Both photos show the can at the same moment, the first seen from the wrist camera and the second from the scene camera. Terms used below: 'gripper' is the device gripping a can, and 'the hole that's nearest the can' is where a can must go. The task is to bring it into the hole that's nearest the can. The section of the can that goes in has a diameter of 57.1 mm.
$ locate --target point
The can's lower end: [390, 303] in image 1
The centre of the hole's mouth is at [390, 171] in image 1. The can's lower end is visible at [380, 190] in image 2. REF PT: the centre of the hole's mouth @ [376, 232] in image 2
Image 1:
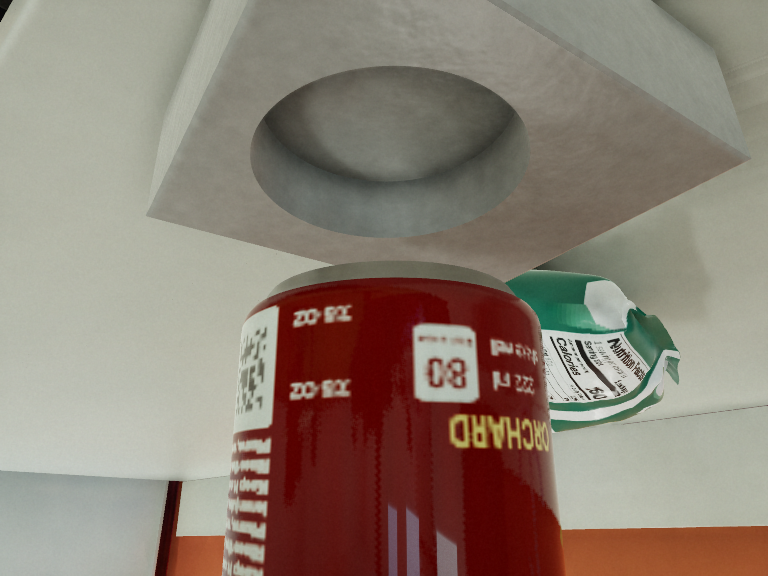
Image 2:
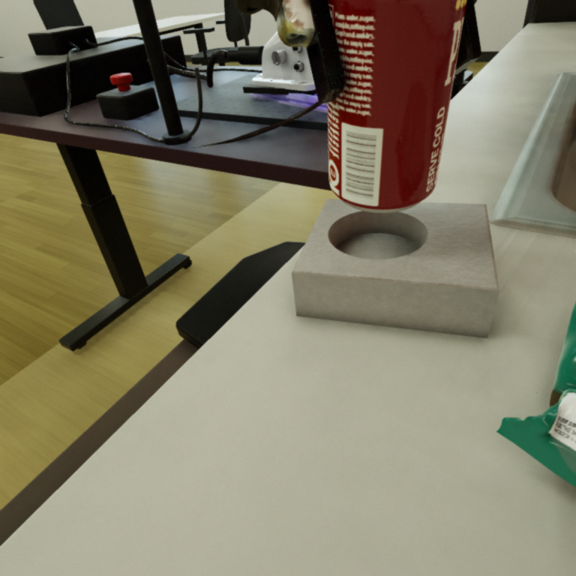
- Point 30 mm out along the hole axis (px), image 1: [392, 299]
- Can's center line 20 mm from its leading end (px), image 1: [391, 404]
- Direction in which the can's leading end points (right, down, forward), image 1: [-0.01, -0.95, 0.32]
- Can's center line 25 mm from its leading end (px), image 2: [383, 146]
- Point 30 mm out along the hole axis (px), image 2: [378, 185]
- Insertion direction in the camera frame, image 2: [0.10, 0.79, 0.60]
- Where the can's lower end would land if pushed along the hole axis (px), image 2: [379, 235]
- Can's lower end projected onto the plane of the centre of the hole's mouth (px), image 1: [388, 182]
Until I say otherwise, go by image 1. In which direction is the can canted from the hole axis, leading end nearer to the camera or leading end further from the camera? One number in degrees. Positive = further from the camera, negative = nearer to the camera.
-5
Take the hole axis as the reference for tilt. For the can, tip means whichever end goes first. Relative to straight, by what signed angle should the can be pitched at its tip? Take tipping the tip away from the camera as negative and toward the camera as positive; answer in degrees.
-5°
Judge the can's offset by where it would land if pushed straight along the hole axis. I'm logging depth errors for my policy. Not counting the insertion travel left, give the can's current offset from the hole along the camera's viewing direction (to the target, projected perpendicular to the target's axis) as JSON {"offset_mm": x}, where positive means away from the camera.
{"offset_mm": 4}
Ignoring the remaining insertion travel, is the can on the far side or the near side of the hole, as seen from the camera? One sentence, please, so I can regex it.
It is on the far side.
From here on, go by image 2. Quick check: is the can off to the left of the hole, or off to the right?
It's off to the right.
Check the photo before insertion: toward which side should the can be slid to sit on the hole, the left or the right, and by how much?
The left, 2 mm
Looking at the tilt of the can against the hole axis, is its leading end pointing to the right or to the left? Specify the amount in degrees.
2 degrees left
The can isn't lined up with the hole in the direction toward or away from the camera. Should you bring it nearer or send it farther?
Farther
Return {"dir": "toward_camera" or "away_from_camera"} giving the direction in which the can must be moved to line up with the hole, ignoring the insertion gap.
{"dir": "away_from_camera"}
